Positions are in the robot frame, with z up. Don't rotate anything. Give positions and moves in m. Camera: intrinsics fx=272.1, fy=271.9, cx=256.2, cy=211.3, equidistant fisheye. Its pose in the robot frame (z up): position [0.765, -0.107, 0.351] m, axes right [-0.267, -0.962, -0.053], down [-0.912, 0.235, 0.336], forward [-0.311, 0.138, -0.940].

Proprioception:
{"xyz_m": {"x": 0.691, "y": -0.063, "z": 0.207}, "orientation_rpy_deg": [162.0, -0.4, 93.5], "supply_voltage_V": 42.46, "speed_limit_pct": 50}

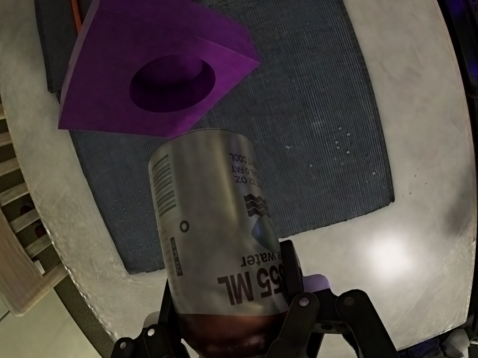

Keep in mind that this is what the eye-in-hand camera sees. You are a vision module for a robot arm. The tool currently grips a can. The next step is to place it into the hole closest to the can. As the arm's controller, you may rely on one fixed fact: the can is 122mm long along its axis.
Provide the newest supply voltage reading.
42.46 V
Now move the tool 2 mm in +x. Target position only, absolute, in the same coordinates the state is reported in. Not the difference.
{"x": 0.693, "y": -0.063, "z": 0.207}
